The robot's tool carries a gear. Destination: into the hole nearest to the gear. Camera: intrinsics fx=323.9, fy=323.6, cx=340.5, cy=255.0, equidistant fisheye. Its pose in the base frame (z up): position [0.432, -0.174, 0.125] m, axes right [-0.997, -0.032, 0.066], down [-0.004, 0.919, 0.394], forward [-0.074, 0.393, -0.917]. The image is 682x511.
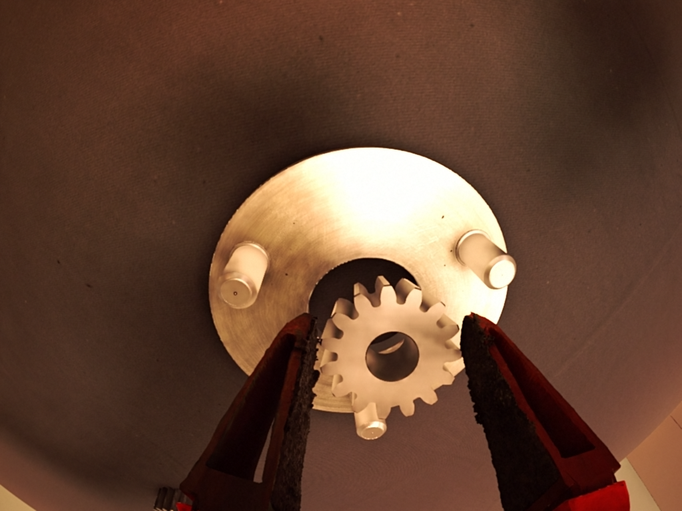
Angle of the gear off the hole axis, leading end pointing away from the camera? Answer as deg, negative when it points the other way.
22
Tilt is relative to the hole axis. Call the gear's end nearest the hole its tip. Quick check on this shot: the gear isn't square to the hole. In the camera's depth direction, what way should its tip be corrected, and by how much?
Toward the camera, 22°
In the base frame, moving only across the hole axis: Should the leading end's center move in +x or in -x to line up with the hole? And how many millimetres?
+x, 3.0 mm
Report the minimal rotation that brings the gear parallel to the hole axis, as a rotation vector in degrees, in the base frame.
[-21, -7, 0]
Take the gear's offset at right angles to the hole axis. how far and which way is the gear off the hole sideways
4.6 mm right
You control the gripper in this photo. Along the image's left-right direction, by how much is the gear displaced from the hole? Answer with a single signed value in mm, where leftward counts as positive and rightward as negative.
-4.6 mm
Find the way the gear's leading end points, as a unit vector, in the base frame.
[-0.11, 0.36, -0.93]
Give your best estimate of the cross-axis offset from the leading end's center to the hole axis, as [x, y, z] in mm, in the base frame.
[3.0, 6.0, 0.0]
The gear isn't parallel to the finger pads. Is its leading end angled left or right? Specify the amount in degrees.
0°
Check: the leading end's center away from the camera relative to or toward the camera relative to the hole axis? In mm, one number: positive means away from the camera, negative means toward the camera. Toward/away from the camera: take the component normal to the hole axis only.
-4.9
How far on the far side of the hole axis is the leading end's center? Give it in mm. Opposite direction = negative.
-4.9
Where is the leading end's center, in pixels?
(384, 333)
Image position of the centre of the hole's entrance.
(366, 311)
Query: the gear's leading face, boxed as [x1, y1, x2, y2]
[326, 276, 441, 386]
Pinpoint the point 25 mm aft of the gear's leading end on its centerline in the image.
(392, 357)
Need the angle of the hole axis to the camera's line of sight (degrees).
34°
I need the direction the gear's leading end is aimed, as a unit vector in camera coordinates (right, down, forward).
[0.04, -0.03, 1.00]
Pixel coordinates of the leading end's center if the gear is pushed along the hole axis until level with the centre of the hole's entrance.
(374, 299)
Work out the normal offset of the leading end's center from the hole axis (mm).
6.7 mm
